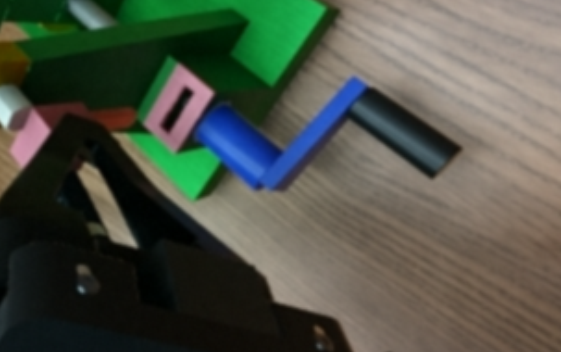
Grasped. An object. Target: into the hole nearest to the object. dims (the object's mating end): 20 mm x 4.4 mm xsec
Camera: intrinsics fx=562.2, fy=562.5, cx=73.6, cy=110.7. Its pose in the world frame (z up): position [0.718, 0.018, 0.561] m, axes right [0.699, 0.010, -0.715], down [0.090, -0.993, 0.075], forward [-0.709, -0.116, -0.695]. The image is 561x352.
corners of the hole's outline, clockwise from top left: (183, 84), (193, 92), (168, 133), (159, 124)
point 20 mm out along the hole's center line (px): (145, 113)
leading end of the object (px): (125, 130)
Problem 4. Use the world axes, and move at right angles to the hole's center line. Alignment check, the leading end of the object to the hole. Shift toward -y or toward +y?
+y
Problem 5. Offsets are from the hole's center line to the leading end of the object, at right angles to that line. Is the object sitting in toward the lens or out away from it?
out
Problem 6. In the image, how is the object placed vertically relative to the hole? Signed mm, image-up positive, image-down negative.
-5.4 mm
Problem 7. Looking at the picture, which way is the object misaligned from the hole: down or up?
Down
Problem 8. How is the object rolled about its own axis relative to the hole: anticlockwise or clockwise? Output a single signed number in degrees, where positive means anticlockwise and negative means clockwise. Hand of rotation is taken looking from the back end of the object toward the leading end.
-3
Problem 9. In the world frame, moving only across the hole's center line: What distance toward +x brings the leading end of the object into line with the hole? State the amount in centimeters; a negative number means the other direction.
0.14
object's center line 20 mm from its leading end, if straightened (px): (88, 136)
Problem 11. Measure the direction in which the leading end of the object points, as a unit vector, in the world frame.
[0.02, 0.00, -1.00]
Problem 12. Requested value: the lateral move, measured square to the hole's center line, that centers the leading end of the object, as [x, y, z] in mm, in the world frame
[1.4, 5.8, 0.0]
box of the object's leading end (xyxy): [111, 107, 140, 152]
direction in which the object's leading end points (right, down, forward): [0.73, -0.07, 0.68]
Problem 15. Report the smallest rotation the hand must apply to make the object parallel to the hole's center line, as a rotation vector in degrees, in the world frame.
[0, 1, 0]
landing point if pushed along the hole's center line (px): (173, 123)
